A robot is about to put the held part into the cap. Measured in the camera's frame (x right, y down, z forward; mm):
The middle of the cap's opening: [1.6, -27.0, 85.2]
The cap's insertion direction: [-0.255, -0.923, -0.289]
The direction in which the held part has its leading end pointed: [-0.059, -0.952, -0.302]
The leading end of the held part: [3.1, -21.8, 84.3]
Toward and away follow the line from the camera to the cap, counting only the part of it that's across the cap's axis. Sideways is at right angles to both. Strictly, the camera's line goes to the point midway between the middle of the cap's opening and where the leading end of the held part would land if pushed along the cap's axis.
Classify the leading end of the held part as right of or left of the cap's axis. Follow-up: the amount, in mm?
0.3 mm right
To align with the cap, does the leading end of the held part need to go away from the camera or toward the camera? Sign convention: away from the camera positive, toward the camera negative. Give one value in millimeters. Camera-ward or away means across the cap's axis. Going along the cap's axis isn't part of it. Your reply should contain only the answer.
2.4
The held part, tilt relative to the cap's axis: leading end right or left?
right
